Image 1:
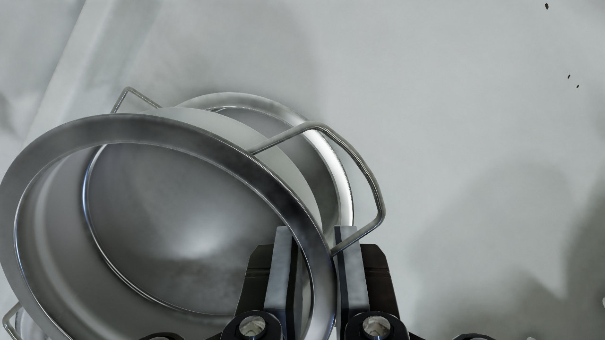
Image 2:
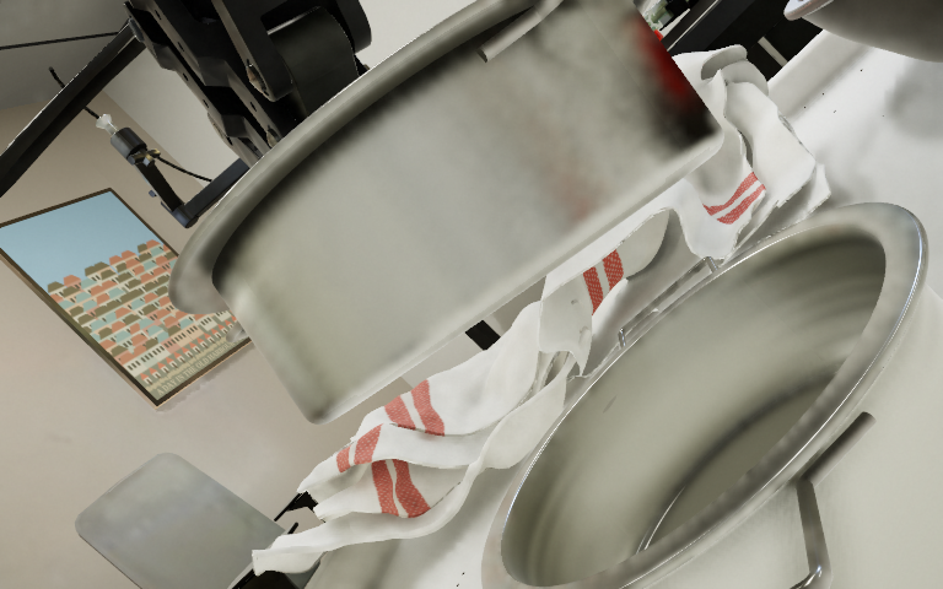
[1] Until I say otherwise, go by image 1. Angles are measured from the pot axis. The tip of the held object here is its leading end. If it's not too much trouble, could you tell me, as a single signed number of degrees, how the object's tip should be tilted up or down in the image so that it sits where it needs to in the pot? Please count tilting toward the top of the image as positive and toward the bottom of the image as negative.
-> -11°
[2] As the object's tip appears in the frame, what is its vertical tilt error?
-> Tip tilted up
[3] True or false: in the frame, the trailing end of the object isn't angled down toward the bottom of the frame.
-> False
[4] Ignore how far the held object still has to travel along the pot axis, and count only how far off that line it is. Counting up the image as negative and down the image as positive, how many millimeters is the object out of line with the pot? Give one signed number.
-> -7.1 mm
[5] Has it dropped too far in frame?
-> No
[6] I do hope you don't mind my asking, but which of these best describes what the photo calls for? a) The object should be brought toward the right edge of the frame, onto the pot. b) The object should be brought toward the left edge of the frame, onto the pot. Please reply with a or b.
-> a
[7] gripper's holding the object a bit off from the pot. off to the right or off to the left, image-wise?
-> to the left
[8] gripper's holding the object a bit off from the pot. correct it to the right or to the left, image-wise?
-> to the right
